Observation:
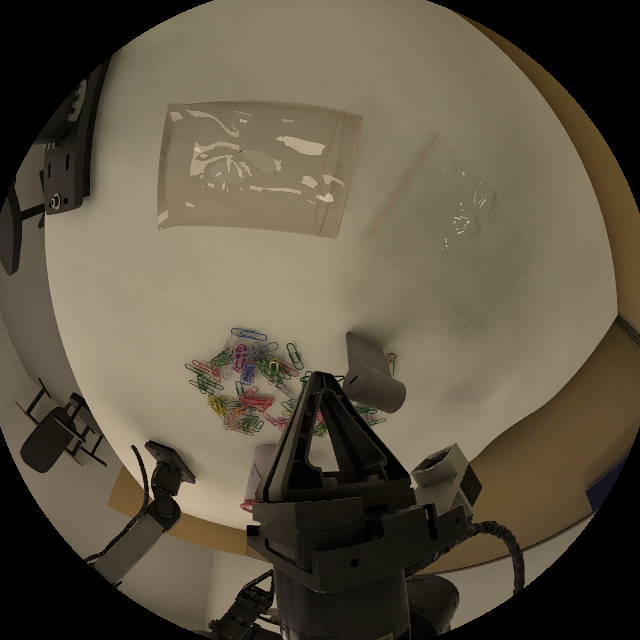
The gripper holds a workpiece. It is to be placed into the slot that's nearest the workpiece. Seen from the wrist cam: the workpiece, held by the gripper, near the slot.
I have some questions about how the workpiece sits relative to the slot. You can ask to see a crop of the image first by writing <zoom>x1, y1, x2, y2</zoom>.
<zoom>290, 330, 390, 430</zoom>
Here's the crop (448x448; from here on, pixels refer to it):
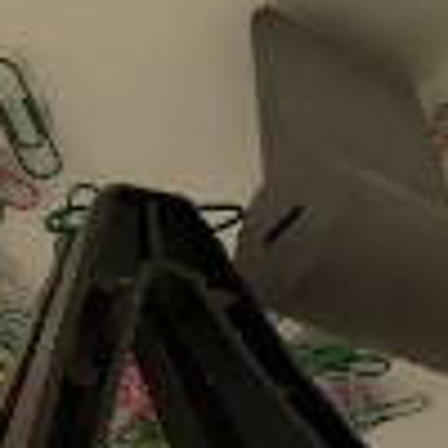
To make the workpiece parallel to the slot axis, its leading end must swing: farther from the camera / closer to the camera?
closer
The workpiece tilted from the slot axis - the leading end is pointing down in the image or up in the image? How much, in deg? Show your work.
Leading end at (240, 218)
30 mm back along its center line: (53, 221)
If it were straight, that would be at (58, 136)
The difference has a component of 78.0 px down in the image
At about 7.52 px/mm, that's 78.0 / 7.52 = 10.4 mm
Its tail end leans asin(10.4 / 30) = 20° that way, so its leading end points up in the image
Answer: up, 20°
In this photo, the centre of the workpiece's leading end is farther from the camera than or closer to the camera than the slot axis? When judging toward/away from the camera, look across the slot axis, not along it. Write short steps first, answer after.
Leading end at (240, 218), slot at (282, 225)
Gap along the axis ≈ 3.1 mm
Pushed straight in, it lands at (257, 225)
Its miss has a component of 23.0 px farther from the camera
Scale that way ≈ 3.42 px/mm
Offset = 23.0 / 3.42 = 6.7 mm
Answer: farther
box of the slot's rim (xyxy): [262, 200, 304, 250]
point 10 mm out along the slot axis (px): (224, 200)
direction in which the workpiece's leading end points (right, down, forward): [0.86, 0.11, 0.50]
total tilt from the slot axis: 23°
